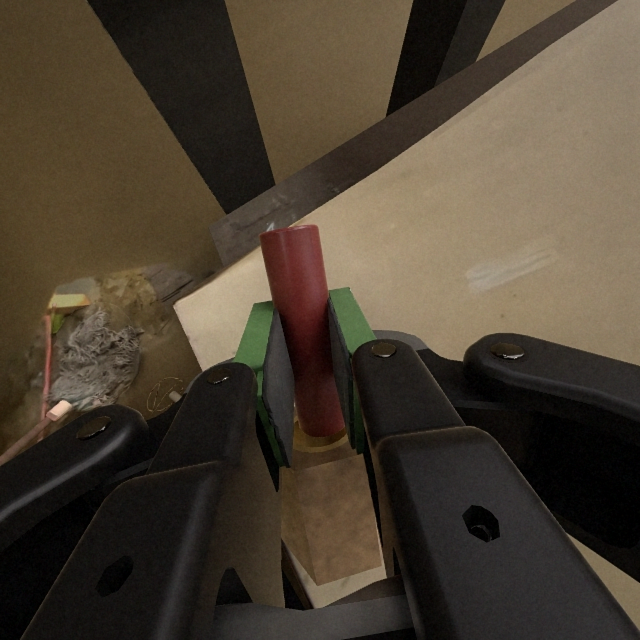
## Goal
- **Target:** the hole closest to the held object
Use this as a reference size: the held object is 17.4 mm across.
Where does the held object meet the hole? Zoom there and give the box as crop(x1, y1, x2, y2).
crop(160, 190, 470, 500)
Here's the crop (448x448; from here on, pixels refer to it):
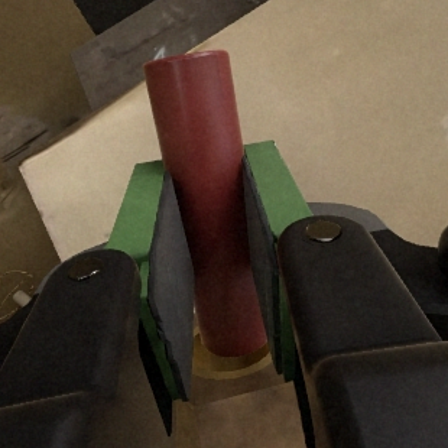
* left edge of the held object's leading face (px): (201, 341)
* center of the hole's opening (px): (231, 342)
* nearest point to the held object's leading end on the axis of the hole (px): (230, 335)
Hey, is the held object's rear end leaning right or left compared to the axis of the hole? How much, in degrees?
1° left
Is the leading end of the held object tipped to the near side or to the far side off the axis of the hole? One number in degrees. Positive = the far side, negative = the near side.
4
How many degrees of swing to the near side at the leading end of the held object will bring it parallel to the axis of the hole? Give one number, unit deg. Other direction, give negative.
4
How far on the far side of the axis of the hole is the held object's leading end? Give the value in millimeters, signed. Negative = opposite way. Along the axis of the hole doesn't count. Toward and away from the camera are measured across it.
-0.3
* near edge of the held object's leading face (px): (241, 358)
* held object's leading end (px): (236, 334)
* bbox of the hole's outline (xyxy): [188, 318, 274, 372]
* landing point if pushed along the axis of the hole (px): (237, 341)
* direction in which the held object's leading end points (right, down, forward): [0.16, 0.95, 0.27]
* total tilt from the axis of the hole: 4°
